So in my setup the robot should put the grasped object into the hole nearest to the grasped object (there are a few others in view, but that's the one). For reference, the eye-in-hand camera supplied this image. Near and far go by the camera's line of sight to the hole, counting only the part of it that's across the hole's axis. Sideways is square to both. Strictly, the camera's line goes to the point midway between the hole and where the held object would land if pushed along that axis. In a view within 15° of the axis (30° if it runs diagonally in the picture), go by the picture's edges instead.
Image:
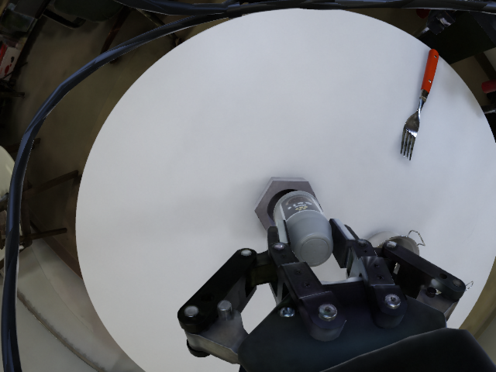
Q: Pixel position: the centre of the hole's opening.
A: [289, 211]

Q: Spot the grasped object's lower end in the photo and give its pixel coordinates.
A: [296, 213]

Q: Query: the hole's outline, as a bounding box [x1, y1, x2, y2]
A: [266, 189, 311, 232]

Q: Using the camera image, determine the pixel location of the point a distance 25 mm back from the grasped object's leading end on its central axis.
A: [301, 223]

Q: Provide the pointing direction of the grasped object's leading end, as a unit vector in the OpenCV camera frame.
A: [0.04, -0.23, 0.97]

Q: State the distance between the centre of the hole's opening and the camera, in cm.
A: 24.5 cm

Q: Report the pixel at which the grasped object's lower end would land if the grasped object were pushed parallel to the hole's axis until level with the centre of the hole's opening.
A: [291, 204]

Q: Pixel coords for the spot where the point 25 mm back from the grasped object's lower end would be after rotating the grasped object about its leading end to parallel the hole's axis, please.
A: [301, 221]

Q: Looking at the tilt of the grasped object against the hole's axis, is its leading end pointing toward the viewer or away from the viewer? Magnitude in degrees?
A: 4° toward

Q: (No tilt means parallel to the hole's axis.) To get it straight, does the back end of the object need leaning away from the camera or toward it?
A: Toward the camera

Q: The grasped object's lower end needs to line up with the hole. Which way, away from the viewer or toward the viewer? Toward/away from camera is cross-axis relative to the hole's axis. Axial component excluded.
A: Away

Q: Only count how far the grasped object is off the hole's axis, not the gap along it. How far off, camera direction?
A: 5 mm too close to the camera.
